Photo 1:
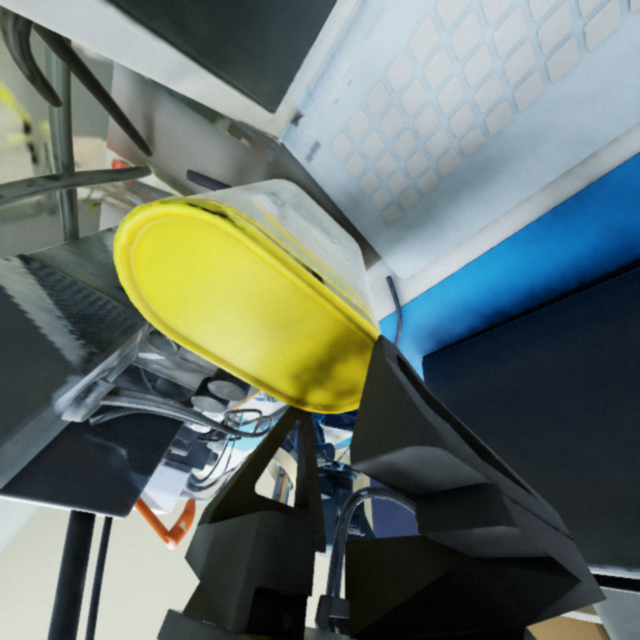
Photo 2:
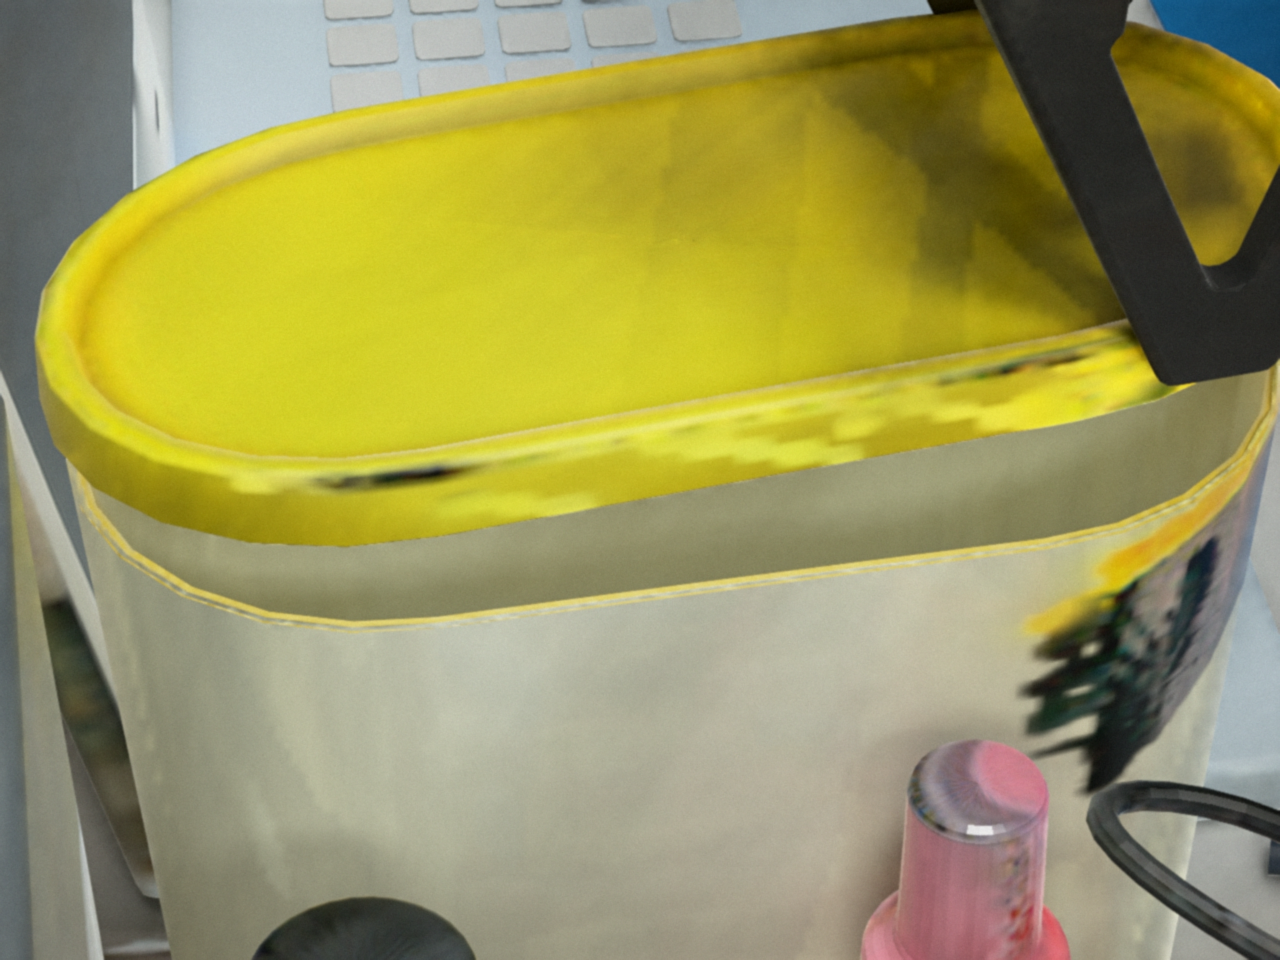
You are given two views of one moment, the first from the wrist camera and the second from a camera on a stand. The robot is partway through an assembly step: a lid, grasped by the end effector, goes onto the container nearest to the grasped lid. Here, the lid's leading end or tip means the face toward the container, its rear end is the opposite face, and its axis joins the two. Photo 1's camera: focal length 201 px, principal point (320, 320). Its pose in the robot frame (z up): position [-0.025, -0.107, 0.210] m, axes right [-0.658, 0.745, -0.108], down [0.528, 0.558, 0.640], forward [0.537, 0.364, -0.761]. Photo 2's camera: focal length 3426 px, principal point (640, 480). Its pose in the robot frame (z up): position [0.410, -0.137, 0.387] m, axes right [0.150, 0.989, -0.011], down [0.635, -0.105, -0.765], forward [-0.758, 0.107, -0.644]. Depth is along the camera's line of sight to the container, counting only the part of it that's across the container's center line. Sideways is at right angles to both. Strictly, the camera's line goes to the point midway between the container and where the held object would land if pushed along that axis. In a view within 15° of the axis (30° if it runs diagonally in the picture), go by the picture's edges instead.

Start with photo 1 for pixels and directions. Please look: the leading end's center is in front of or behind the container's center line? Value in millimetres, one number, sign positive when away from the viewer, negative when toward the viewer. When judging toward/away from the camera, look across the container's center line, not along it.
1.2

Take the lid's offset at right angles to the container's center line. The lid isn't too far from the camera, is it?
Yes, it is.

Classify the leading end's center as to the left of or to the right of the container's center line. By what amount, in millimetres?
right, 0.4 mm

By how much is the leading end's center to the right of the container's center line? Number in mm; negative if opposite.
0.4

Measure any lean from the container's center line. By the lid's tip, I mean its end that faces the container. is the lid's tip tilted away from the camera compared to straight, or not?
yes

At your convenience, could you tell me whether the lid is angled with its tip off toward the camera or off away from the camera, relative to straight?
Away
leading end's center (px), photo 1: (271, 328)
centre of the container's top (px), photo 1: (278, 312)
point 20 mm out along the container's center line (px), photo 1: (268, 332)
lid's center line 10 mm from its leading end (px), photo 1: (266, 339)
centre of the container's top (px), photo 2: (679, 381)
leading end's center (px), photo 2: (686, 292)
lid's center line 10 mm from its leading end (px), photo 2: (680, 226)
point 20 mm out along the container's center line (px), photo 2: (679, 258)
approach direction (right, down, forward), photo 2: [0.01, 0.77, 0.64]
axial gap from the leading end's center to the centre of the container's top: 15.2 mm
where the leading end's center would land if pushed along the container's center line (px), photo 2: (686, 385)
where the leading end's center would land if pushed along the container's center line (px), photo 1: (278, 313)

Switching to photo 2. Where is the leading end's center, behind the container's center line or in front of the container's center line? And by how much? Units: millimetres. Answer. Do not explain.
in front, 0.9 mm

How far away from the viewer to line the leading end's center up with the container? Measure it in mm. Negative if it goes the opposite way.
0.9

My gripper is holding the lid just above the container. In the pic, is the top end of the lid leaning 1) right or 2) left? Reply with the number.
2

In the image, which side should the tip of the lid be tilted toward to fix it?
Left

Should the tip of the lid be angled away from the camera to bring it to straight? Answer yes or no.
yes

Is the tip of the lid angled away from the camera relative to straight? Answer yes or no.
no
